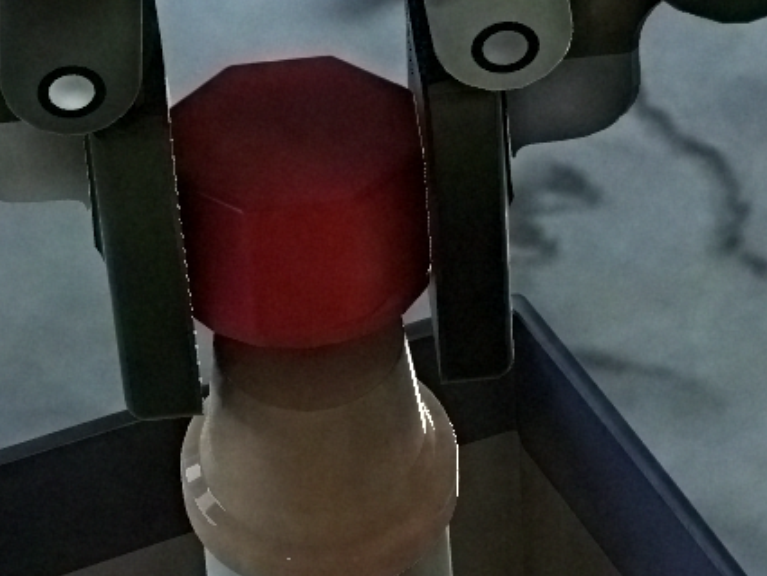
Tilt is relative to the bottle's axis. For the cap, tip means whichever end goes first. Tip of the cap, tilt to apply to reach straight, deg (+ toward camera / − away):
-13°

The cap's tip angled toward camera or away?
toward

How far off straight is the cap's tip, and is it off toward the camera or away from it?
13°, toward the camera
